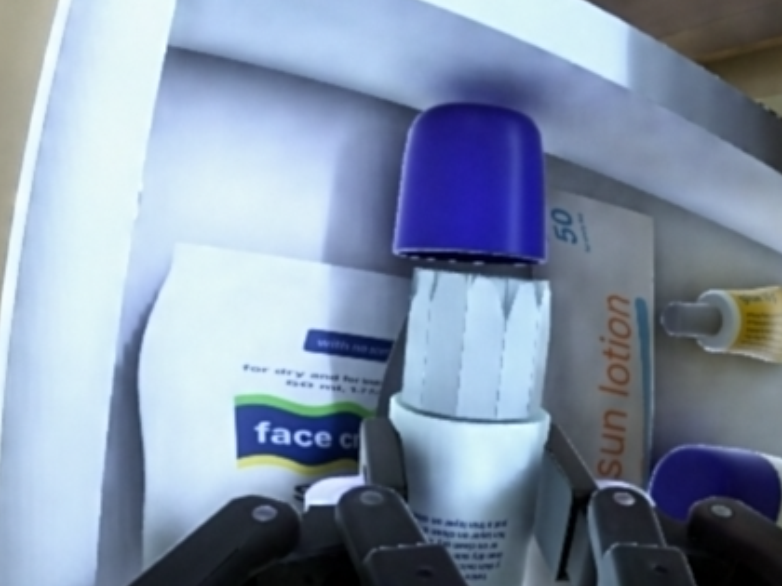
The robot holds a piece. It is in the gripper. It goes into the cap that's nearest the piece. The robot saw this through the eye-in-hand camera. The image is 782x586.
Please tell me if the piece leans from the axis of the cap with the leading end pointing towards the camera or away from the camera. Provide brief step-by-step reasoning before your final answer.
If it were straight, the piece would be seen about 87° from end-on
It's seen about 91° from end-on
Its rear end leans 91 - 87 = 4° away from the camera, so its leading end points towards the camera
Answer: towards
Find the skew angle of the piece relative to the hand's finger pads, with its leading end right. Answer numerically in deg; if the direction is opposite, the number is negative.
2
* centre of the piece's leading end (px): (481, 274)
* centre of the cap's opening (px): (469, 257)
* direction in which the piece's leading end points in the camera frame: [0.06, -0.97, -0.21]
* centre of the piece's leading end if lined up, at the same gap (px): (468, 274)
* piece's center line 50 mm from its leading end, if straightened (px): (462, 493)
